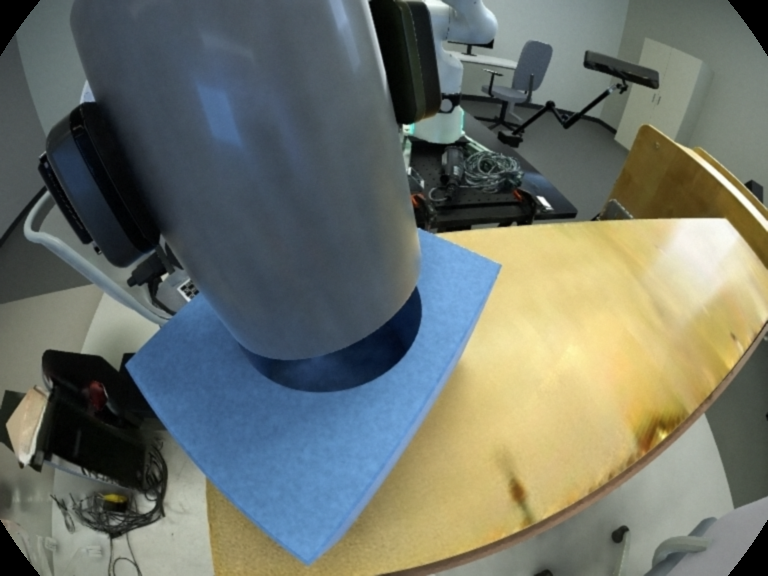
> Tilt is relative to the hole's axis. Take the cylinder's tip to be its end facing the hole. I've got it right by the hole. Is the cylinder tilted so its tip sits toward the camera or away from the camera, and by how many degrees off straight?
Tip toward the camera, 10°
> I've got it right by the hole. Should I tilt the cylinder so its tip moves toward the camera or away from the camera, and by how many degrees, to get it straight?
Tip away from the camera, 10°
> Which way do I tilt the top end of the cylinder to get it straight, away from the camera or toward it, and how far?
Toward the camera, 10 degrees
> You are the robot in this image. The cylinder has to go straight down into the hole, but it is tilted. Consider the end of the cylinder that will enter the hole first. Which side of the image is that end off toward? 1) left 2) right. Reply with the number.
2
